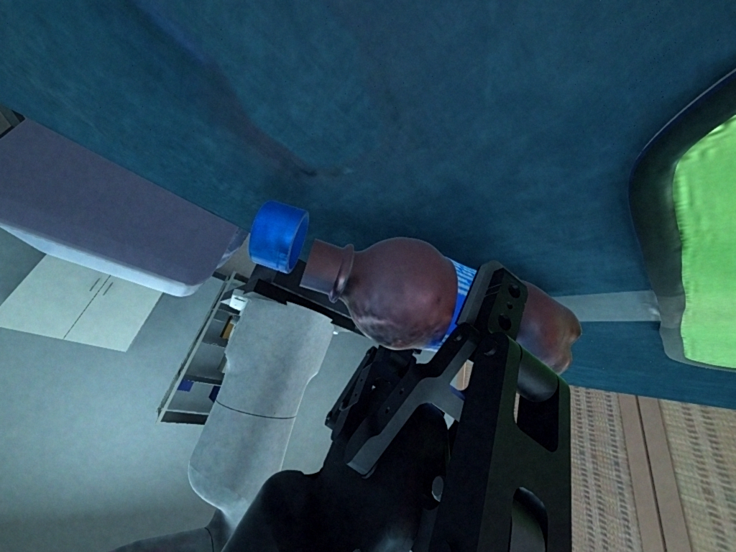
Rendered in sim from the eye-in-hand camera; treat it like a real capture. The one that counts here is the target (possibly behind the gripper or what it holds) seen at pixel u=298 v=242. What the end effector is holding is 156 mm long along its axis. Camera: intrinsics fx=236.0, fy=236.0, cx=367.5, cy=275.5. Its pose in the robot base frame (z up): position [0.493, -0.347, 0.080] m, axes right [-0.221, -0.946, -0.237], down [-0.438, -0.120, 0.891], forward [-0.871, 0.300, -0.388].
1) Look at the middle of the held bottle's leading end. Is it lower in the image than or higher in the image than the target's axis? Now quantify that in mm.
lower, 7.5 mm

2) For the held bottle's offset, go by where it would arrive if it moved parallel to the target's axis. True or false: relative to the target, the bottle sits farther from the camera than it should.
True

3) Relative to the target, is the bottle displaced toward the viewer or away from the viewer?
Away from the viewer

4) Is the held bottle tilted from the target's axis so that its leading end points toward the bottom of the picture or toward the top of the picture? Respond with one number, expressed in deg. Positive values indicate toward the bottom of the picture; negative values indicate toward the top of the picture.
0

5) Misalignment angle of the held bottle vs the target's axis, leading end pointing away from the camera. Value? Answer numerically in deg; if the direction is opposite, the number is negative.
-5

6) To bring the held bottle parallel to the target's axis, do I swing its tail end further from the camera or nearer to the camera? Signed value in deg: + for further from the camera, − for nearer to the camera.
-5

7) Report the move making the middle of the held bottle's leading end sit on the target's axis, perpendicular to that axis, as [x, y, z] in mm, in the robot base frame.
[10.8, -5.6, -2.9]

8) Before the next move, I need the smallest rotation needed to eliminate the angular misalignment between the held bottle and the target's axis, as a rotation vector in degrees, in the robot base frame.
[-1, 1, 5]

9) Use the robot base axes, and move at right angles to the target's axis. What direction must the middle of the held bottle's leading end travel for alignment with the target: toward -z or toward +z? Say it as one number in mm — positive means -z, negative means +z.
+2.9
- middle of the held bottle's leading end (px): [306, 261]
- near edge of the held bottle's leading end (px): [305, 262]
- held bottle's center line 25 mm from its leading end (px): [352, 277]
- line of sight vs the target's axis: 80°
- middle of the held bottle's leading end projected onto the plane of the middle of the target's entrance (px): [297, 258]
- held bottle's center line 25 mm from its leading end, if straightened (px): [353, 277]
